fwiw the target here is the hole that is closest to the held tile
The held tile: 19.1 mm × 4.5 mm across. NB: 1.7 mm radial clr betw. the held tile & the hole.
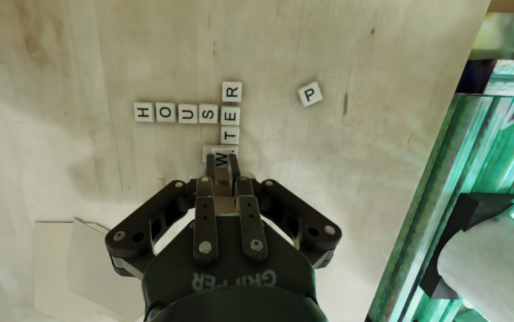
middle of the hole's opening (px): (228, 182)
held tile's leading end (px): (221, 167)
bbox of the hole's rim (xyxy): [217, 180, 239, 185]
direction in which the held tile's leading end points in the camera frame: [-0.04, 0.94, 0.34]
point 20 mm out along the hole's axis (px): (229, 164)
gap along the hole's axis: 17.0 mm
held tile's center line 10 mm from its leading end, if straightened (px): (221, 157)
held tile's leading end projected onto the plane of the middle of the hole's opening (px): (220, 182)
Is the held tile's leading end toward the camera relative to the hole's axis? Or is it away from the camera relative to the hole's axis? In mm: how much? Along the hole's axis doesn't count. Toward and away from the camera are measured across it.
0.3 mm away
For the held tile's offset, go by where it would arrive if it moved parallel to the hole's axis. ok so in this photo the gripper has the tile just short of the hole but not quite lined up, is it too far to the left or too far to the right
too far to the left
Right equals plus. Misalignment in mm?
-8.0 mm
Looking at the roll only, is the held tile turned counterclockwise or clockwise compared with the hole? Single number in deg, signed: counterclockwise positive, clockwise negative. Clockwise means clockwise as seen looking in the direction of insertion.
5
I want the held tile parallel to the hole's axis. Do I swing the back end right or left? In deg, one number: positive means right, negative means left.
0
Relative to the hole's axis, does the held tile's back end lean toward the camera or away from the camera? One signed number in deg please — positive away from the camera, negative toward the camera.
-2
